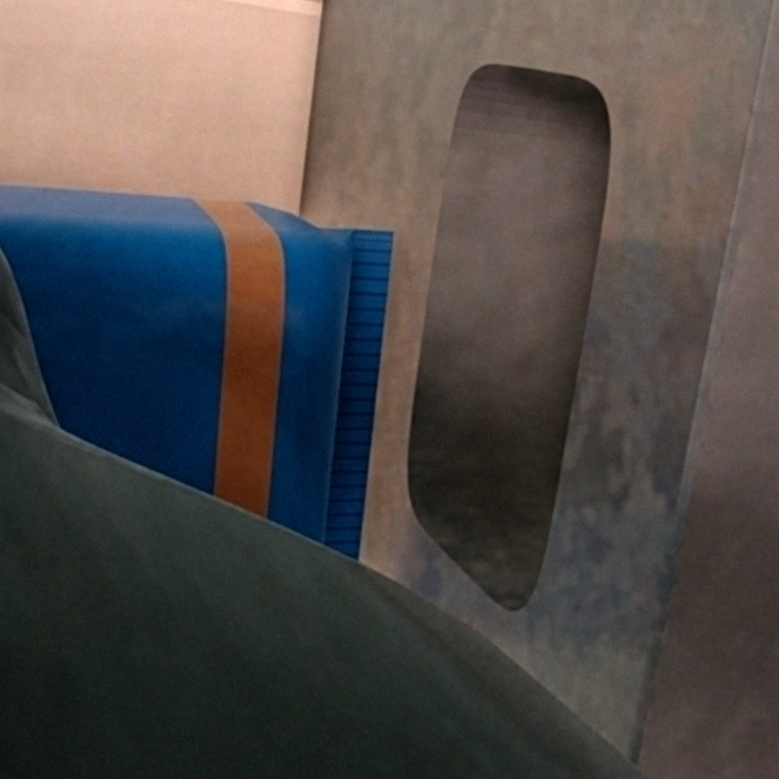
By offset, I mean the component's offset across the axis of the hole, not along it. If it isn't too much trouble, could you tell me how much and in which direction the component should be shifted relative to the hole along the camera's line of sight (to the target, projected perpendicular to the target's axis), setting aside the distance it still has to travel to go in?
26.0 mm toward the camera
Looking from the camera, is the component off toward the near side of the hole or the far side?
Far side
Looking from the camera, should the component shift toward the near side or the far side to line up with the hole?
Near side
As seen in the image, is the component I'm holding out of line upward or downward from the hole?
downward
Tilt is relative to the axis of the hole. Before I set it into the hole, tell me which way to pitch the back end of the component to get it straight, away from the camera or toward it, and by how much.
Toward the camera by 3°
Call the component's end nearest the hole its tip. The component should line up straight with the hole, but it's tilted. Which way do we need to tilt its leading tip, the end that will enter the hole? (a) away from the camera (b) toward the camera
a
